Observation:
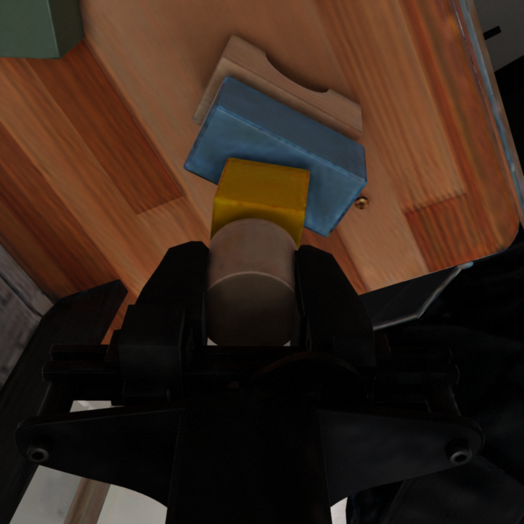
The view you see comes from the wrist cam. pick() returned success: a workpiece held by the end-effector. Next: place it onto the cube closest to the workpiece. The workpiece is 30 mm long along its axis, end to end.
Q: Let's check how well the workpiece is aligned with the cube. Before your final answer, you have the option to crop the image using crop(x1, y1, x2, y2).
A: crop(140, 140, 360, 360)
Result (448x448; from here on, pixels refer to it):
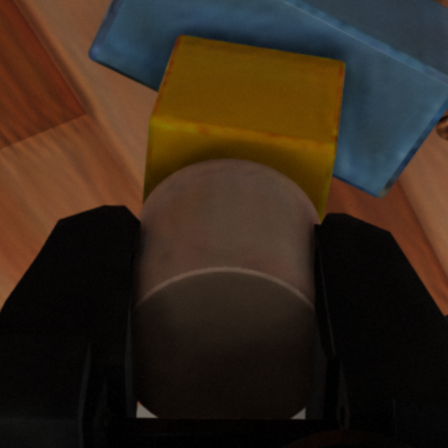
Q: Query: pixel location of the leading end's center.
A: (228, 238)
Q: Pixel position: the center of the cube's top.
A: (232, 207)
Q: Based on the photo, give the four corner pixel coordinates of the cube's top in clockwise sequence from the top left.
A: (147, 117), (338, 148), (310, 289), (135, 261)
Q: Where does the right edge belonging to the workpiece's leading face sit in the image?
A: (320, 251)
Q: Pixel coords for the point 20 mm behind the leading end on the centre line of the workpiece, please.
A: (227, 314)
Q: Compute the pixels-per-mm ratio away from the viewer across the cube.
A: 5.1
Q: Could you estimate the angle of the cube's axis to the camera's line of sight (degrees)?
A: 36
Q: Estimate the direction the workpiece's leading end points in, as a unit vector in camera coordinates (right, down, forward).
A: [-0.01, -0.55, 0.84]
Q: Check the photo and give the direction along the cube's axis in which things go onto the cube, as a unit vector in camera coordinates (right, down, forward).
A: [0.11, -0.60, 0.79]
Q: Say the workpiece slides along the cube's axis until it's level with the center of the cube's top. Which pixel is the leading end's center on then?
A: (234, 208)
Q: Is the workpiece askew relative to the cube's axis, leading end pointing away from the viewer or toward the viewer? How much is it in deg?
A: 5 deg away
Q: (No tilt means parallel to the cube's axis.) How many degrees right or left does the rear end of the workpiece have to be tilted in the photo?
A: 6° left.
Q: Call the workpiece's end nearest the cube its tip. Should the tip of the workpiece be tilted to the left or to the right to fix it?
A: The tip should be tilted to the right.
